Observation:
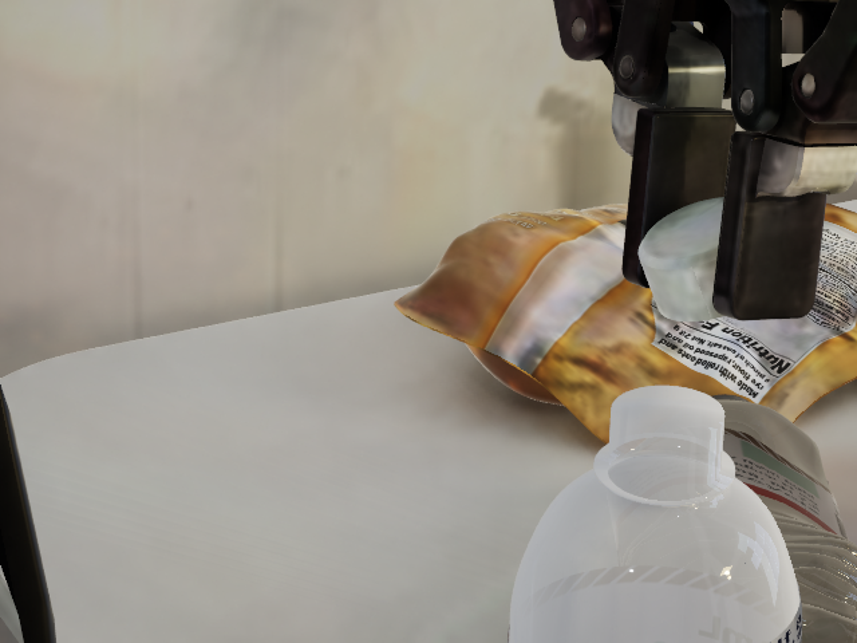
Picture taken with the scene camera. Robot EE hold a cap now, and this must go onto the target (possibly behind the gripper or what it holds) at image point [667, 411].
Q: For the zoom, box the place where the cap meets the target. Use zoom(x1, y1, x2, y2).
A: zoom(517, 160, 857, 500)
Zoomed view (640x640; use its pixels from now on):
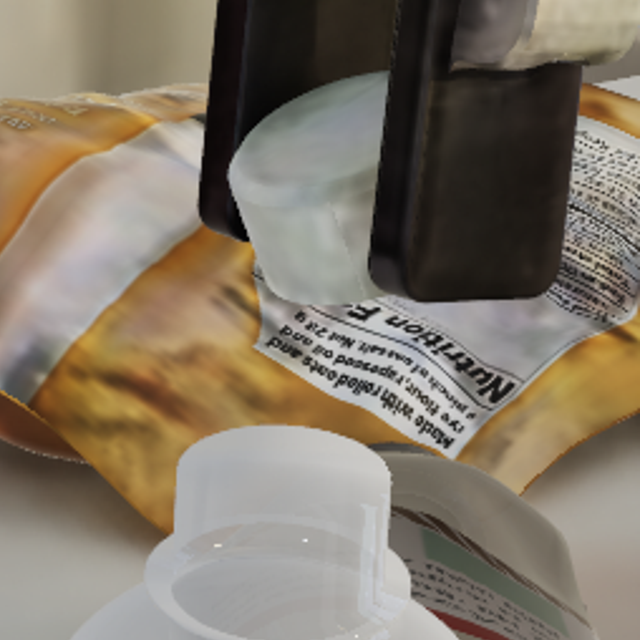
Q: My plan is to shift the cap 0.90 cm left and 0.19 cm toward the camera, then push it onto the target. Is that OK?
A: No. Swing the cap's top 21 degrees right and 3 degrees away from the camera, pivoting on its leading end. Then make that move, and slide it straight on.
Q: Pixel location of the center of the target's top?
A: (284, 474)
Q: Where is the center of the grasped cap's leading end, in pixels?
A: (381, 238)
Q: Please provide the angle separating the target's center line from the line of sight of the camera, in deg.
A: 62 degrees
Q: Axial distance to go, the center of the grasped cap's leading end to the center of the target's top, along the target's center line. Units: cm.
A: 2.92 cm
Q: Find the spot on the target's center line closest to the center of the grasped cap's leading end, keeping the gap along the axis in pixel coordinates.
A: (299, 240)
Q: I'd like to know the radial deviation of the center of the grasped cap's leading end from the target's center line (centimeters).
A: 0.92 cm
